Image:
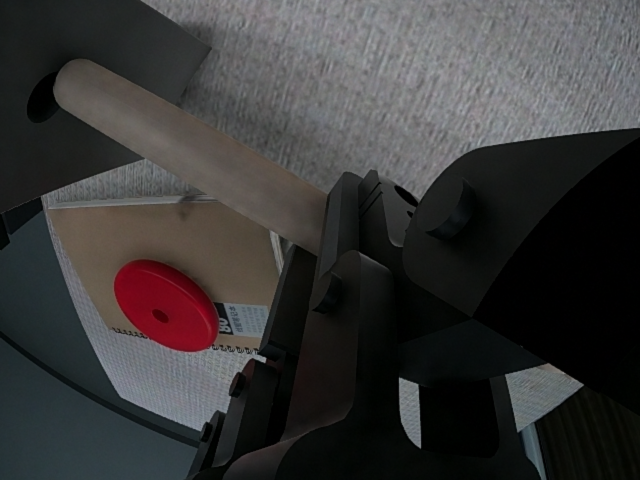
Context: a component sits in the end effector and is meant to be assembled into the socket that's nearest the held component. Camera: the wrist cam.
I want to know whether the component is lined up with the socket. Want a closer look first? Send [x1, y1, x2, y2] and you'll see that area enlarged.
[0, 0, 260, 260]
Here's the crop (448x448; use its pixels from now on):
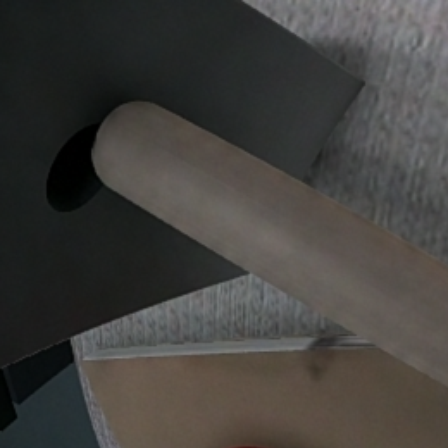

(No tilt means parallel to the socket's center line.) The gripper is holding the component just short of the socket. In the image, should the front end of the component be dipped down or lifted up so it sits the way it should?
up

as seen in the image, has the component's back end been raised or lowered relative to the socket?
it's been raised.

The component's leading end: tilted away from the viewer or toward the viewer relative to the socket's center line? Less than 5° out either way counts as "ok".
ok

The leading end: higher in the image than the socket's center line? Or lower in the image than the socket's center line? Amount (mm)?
Higher, 7 mm

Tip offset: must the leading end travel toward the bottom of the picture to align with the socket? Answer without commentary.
Yes

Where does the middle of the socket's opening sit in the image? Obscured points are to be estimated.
x=83, y=168

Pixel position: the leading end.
x=114, y=135

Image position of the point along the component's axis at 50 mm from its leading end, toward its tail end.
x=353, y=263

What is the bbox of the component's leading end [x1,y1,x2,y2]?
[86, 100, 140, 170]

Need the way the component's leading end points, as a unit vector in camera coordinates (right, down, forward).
[-0.85, -0.47, -0.22]

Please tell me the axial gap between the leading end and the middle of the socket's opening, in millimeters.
2 mm

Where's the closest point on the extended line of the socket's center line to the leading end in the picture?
x=88, y=172

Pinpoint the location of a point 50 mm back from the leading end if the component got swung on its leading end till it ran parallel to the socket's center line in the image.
x=336, y=294
